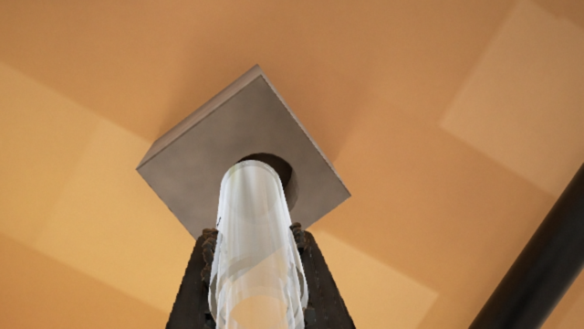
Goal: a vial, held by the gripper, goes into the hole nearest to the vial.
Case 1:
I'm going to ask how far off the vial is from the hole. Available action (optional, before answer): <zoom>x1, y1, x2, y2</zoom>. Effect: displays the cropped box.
<zoom>210, 120, 380, 290</zoom>
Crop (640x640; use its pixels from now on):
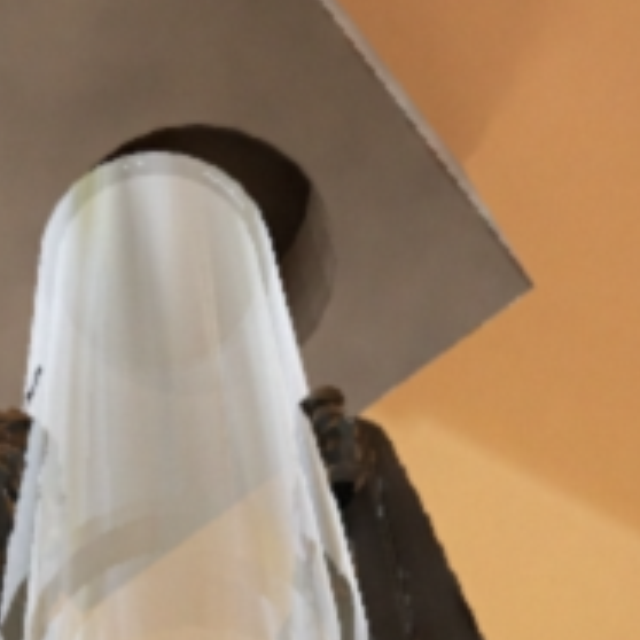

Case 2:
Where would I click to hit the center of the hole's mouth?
(196, 261)

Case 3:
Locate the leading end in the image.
(156, 260)

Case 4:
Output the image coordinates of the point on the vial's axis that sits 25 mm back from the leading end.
(163, 368)

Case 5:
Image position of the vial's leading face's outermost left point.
(40, 271)

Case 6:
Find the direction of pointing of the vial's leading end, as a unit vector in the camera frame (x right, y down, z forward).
[-0.08, -0.23, 0.97]

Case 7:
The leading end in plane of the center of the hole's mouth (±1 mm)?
Yes

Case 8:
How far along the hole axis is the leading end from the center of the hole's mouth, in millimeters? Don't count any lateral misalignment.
0.2 mm

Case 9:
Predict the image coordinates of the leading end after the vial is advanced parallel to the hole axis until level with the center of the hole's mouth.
(156, 259)

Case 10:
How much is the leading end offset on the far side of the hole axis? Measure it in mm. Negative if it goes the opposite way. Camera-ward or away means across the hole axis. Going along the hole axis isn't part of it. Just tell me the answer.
-0.5

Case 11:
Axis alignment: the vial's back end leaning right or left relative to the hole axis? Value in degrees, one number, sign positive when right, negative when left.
0
